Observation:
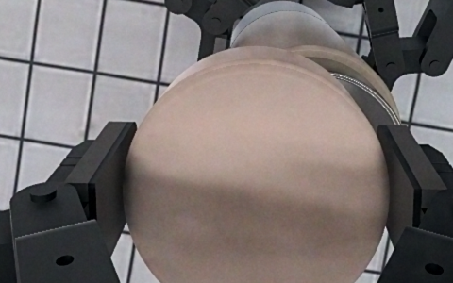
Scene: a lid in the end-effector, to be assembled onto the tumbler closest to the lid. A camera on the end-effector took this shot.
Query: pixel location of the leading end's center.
(256, 159)
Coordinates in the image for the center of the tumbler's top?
(315, 162)
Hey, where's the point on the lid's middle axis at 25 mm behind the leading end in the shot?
(255, 194)
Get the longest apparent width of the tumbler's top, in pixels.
188 px
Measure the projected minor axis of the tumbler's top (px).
182 px
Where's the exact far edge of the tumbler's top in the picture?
(331, 251)
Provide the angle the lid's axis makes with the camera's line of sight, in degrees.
19 deg
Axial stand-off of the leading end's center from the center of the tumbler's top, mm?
12.3 mm
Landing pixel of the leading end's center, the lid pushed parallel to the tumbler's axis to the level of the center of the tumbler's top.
(255, 143)
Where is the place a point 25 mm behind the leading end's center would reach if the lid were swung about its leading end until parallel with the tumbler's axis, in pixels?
(257, 199)
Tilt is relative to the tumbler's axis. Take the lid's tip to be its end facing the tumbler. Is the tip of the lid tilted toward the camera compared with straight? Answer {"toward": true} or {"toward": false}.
{"toward": false}
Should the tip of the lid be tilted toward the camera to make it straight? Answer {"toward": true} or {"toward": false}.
{"toward": true}
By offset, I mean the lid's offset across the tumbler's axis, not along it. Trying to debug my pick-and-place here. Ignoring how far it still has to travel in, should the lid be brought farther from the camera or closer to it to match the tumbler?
Farther
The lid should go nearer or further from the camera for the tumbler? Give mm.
Further, 8.8 mm.
